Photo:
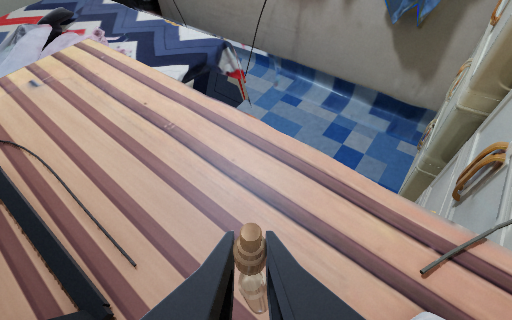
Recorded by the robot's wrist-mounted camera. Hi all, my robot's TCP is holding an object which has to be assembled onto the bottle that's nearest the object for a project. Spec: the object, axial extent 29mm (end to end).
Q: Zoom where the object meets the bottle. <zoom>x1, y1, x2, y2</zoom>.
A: <zoom>200, 220, 300, 320</zoom>
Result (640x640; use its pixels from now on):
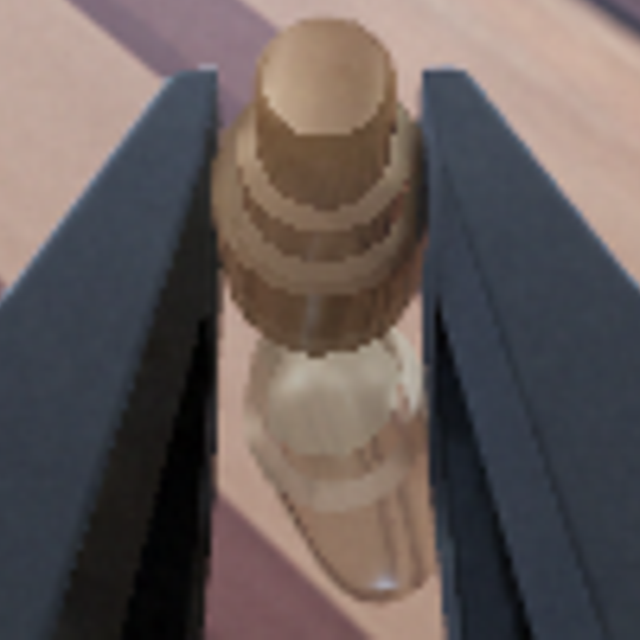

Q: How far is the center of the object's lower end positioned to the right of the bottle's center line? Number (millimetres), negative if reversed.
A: 0.3

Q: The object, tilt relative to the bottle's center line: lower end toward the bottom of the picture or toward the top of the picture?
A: Down

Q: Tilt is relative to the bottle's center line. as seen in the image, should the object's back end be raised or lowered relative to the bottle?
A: it should be lowered.

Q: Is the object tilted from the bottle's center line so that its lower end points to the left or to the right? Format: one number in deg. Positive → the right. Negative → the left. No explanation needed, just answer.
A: -5

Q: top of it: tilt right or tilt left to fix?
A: left

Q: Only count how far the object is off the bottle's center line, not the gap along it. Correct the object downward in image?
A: Yes

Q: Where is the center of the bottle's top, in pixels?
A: (325, 371)

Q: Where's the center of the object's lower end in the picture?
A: (323, 247)

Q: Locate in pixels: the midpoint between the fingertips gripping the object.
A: (319, 140)

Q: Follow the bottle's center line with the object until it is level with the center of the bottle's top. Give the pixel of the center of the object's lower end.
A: (330, 271)
